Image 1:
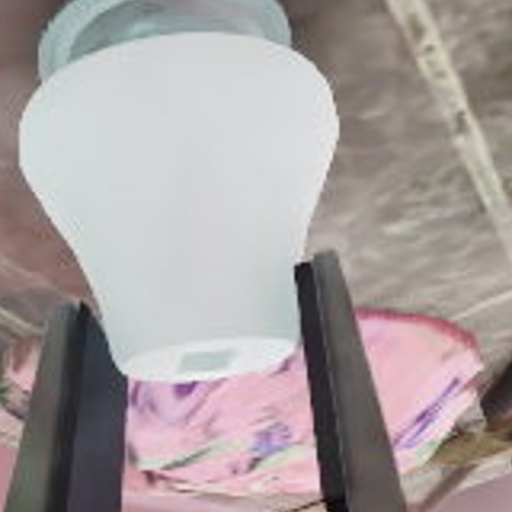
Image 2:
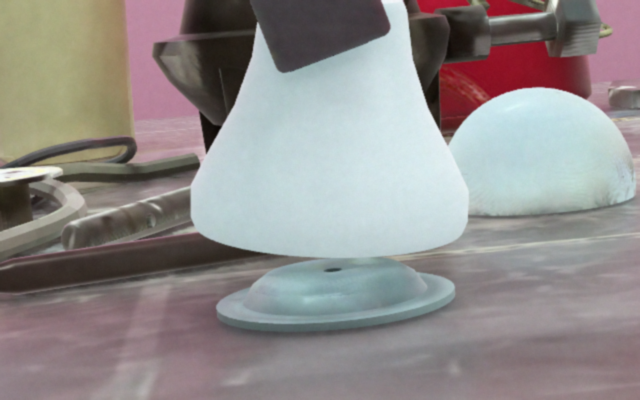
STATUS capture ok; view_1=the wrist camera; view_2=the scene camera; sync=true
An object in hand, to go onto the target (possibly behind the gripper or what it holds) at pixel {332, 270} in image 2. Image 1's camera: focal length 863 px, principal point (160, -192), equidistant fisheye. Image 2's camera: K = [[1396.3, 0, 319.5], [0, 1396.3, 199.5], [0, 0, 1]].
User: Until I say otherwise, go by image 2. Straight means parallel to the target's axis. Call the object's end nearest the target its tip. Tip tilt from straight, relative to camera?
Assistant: 4° away from the camera.

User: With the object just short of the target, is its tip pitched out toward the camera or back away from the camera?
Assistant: Back away from the camera

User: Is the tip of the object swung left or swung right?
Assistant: It's swung left.

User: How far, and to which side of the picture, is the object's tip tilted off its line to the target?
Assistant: 6° to the left

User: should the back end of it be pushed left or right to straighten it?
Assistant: left
